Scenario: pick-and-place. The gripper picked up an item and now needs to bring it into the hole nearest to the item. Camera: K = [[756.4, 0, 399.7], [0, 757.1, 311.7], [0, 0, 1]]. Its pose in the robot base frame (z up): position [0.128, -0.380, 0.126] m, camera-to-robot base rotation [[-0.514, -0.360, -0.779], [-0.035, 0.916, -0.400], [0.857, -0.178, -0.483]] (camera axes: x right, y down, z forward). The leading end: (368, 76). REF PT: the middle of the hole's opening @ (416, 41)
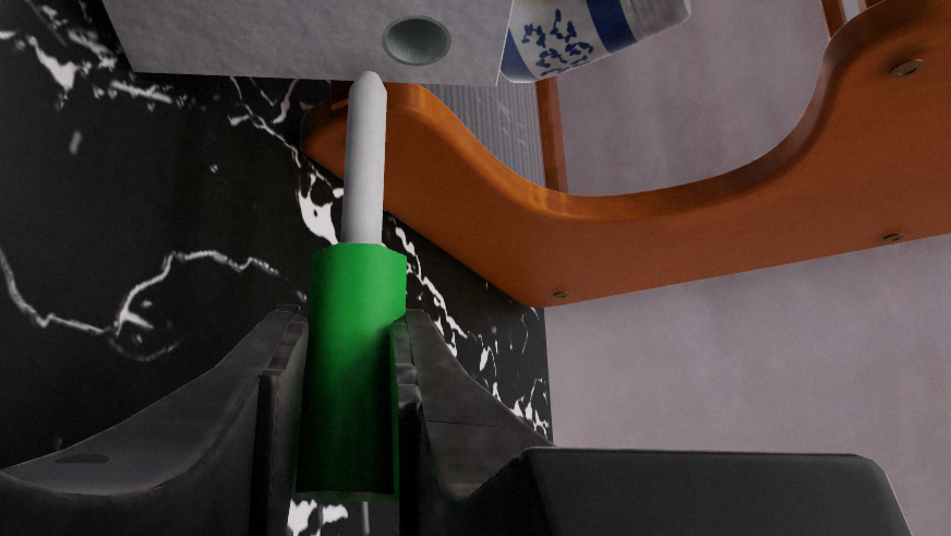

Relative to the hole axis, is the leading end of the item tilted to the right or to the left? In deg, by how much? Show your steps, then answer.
Leading end at (368, 76)
50 mm back along its center line: (358, 298)
If it were straight, that would be at (354, 289)
The difference has a component of 3.4 px to the right
At about 5.31 px/mm, that's 3.4 / 5.31 = 0.6 mm
Its tail end leans asin(0.6 / 50) = 1° that way, so its leading end points to the left
Answer: Left, 1°
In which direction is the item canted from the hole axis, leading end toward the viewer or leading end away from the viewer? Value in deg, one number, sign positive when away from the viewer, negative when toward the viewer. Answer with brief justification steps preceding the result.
Leading end at (368, 76)
50 mm back along its center line: (358, 298)
If it were straight, that would be at (354, 289)
The difference has a component of 8.9 px away from the viewer
At about 2.24 px/mm, that's 8.9 / 2.24 = 4.0 mm
Its tail end leans asin(4.0 / 50) = 5° that way, so its leading end points toward the viewer
Answer: -5
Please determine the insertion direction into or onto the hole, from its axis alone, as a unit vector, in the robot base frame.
[0.00, -1.00, 0.00]
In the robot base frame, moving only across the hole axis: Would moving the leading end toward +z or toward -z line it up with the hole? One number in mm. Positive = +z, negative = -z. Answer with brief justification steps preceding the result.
Move to the right ≈ 9.7 mm, along [-0.55, 0.00, 0.83]
Move away from the viewer ≈ -4.2 mm, along [-0.83, 0.00, -0.55]
z: 9.7 × 0.83 + -4.2 × -0.55 = 10.4 mm
Answer: 10.4
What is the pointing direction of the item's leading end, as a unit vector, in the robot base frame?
[0.07, -1.00, 0.03]
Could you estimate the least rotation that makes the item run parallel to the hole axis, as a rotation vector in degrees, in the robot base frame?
[2, 0, -4]
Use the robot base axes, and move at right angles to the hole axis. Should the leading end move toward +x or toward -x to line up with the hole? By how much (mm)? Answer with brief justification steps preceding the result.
Move to the right ≈ 9.7 mm, along [-0.55, 0.00, 0.83]
Move away from the viewer ≈ -4.2 mm, along [-0.83, 0.00, -0.55]
x: 9.7 × -0.55 + -4.2 × -0.83 = -1.8 mm
Answer: -x, 1.8 mm
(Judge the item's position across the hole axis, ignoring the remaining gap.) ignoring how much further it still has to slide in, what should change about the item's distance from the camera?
make it closer
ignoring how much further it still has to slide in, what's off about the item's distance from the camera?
it's too far
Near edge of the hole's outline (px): (418, 18)
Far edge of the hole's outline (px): (414, 63)
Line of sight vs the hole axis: 47°
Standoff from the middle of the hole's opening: 6.5 mm
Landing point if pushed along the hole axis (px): (370, 53)
